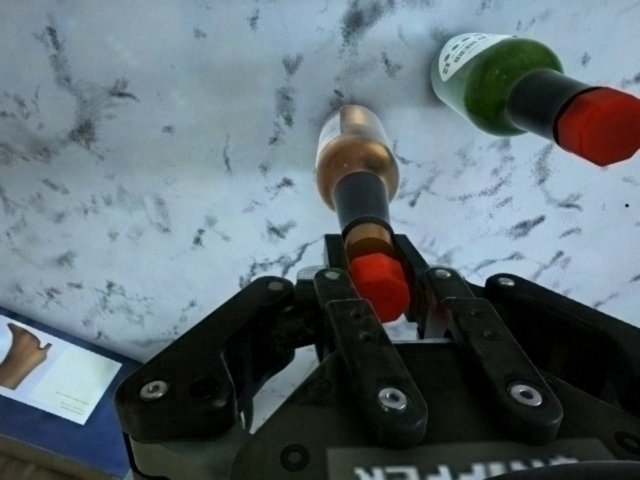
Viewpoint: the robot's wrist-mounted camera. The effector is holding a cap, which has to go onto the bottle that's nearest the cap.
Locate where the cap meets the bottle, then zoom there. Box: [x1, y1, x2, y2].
[330, 220, 430, 320]
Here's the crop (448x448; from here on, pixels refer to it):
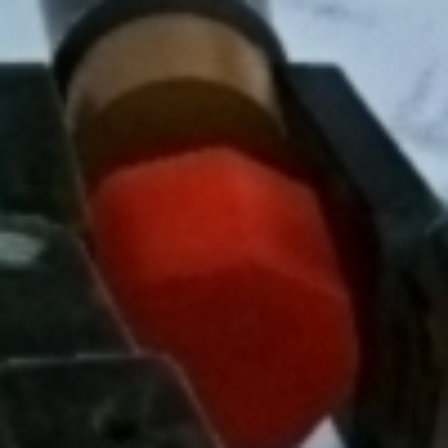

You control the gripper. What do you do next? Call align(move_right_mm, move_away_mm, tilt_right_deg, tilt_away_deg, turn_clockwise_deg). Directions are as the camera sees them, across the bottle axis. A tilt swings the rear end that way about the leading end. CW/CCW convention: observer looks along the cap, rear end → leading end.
align(0.3, -2.3, -6, -3, 0)

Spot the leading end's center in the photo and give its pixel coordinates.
[189, 261]

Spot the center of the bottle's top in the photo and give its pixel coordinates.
[181, 171]

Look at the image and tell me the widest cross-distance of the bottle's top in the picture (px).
220

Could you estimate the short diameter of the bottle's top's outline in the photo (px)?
180

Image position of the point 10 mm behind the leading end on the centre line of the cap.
[211, 336]

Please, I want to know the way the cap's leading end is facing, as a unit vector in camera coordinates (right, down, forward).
[-0.07, -0.54, 0.84]

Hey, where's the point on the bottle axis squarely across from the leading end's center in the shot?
[190, 239]

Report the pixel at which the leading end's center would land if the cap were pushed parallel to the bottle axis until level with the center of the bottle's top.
[180, 192]
